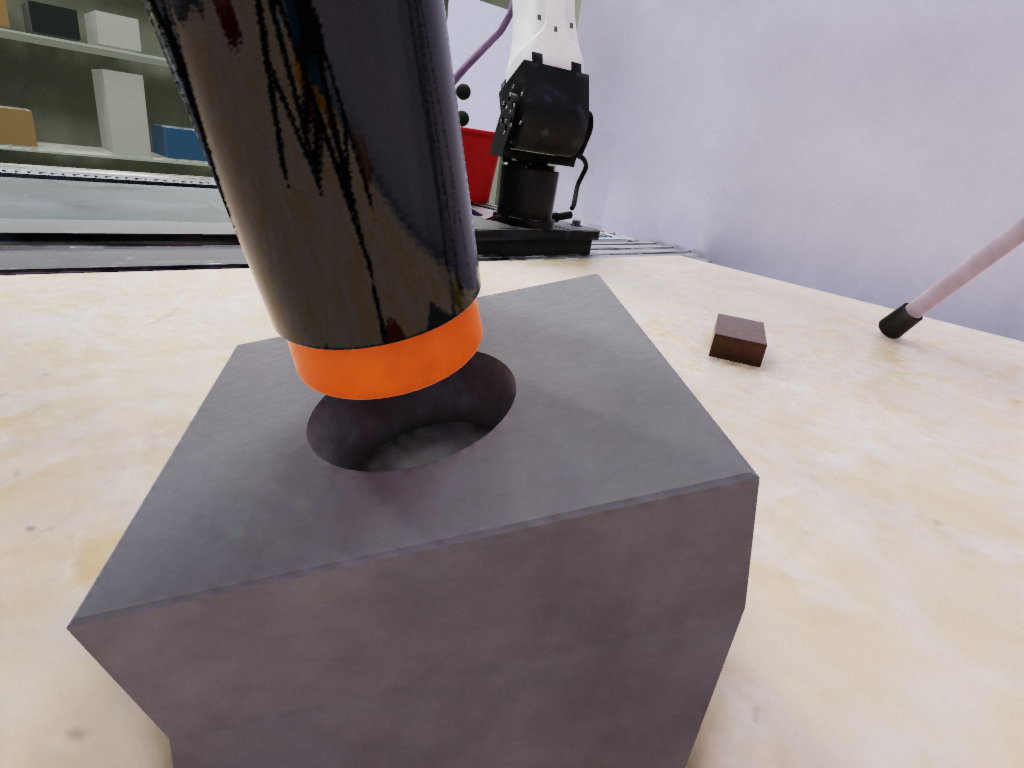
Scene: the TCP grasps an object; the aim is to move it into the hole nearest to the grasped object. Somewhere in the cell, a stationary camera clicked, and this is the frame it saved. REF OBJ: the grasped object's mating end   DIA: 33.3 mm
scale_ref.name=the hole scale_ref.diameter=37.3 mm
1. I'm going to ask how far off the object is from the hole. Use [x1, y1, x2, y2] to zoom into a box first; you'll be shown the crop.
[60, 30, 630, 600]
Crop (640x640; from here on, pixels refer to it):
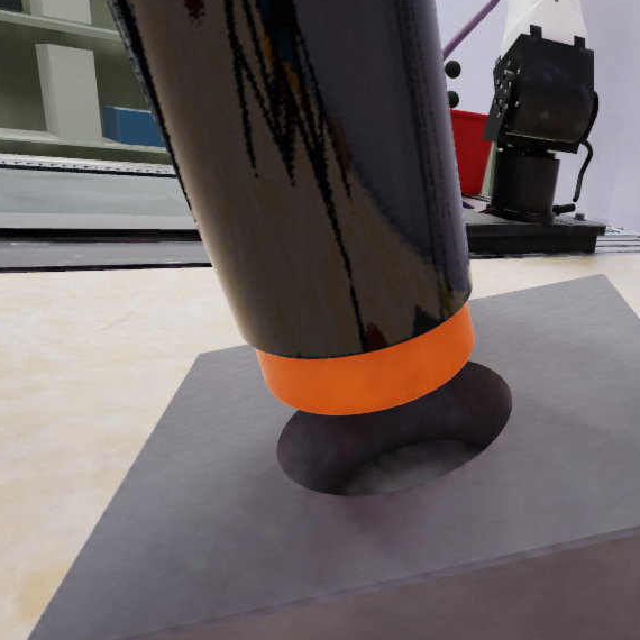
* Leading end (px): [373, 358]
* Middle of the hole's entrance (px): [395, 416]
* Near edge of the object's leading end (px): [389, 412]
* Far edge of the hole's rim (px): [380, 365]
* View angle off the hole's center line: 59°
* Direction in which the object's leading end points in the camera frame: [0.10, 0.82, 0.56]
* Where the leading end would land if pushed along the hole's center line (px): [389, 412]
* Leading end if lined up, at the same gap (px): [379, 361]
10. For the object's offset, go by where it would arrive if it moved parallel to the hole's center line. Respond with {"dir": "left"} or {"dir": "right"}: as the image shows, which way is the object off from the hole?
{"dir": "left"}
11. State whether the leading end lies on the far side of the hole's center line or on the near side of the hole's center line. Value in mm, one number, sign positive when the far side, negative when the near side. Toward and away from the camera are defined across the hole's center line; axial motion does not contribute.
1.6
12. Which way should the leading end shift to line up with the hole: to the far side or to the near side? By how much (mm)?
Near side, 1.6 mm
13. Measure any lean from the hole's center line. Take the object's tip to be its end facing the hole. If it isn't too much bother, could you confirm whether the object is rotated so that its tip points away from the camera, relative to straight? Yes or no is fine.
Yes
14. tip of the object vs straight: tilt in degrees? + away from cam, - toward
+3°
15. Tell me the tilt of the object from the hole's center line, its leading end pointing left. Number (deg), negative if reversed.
2
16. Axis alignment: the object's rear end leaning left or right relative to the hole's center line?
Right
